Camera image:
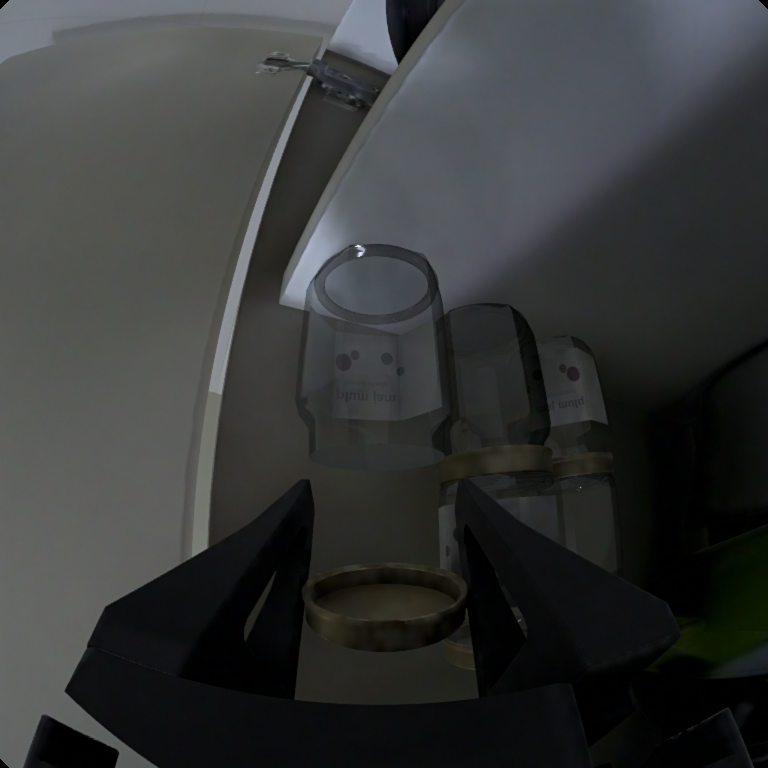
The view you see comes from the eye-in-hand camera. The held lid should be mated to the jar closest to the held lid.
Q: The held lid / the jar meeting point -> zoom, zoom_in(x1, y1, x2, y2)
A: zoom_in(230, 400, 500, 670)
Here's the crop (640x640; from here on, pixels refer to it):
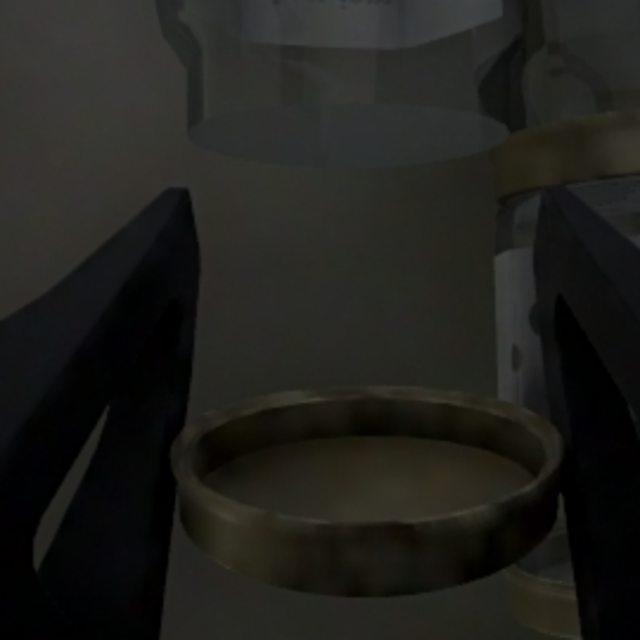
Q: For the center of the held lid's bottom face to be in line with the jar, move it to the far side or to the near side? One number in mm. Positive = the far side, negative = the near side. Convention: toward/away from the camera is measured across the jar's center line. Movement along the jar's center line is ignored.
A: -0.4
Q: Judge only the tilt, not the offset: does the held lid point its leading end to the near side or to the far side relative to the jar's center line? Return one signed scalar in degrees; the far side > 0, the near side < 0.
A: -13
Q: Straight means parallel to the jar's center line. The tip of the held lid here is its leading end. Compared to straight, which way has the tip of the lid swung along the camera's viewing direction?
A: Toward the camera
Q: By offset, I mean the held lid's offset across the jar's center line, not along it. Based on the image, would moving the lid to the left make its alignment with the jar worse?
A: No
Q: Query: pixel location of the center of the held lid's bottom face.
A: (368, 441)
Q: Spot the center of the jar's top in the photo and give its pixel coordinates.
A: (348, 141)
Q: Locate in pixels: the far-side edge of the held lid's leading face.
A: (365, 384)
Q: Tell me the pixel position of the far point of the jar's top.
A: (349, 168)
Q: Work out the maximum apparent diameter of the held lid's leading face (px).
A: 397
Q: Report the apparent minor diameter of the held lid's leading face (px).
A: 141
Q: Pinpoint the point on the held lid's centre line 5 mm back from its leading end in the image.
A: (368, 477)
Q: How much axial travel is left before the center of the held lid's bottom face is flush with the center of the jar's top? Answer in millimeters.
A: 38.2 mm
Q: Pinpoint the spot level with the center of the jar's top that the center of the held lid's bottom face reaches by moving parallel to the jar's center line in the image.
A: (365, 142)
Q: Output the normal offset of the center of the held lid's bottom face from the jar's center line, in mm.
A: 2.2
